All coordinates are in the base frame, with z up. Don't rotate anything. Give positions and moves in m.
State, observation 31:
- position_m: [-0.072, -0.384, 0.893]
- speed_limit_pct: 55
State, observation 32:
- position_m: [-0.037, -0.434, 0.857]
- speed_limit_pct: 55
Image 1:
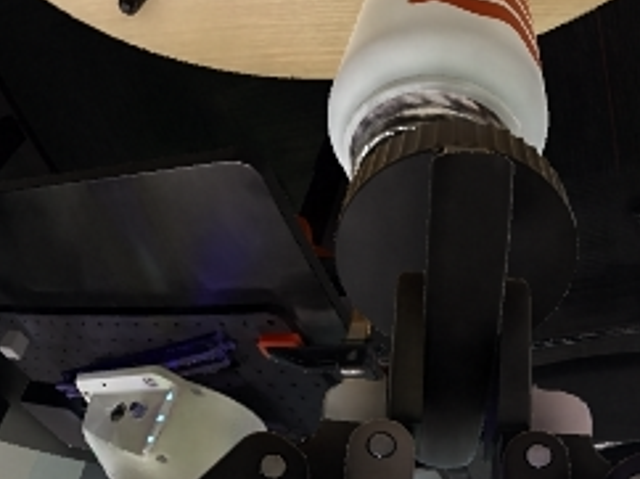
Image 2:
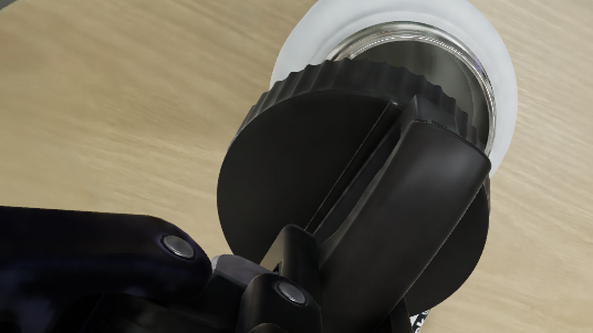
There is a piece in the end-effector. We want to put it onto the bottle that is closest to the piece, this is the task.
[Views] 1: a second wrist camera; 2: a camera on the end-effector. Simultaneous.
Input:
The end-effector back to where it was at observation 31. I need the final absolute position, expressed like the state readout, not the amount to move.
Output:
[-0.072, -0.384, 0.893]
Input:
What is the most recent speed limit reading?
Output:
55%
